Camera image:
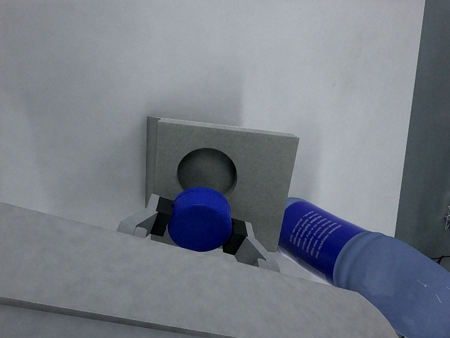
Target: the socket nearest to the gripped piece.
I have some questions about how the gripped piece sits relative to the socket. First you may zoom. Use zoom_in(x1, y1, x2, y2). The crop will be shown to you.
zoom_in(140, 130, 300, 290)
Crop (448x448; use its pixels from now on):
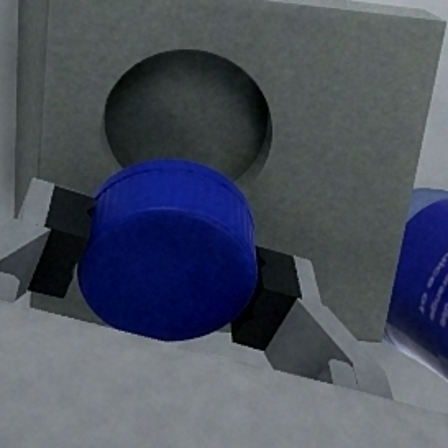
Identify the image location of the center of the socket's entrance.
[186, 133]
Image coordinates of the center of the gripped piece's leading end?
[169, 228]
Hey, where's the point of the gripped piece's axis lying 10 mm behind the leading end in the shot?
[168, 256]
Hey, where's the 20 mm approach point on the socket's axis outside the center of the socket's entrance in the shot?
[187, 160]
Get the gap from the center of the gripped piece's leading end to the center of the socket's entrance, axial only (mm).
20.8
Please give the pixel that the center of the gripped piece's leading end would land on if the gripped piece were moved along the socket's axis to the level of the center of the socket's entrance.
[170, 194]
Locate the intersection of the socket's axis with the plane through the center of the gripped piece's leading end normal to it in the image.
[187, 162]
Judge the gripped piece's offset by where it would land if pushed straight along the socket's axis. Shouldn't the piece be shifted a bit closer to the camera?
Yes
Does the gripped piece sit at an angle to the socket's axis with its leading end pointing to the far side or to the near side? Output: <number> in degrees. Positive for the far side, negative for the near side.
-13
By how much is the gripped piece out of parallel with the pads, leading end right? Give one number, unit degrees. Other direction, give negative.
+1
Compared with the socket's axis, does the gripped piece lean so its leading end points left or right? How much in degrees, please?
1° right
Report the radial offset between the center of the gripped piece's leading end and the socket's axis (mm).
17.4
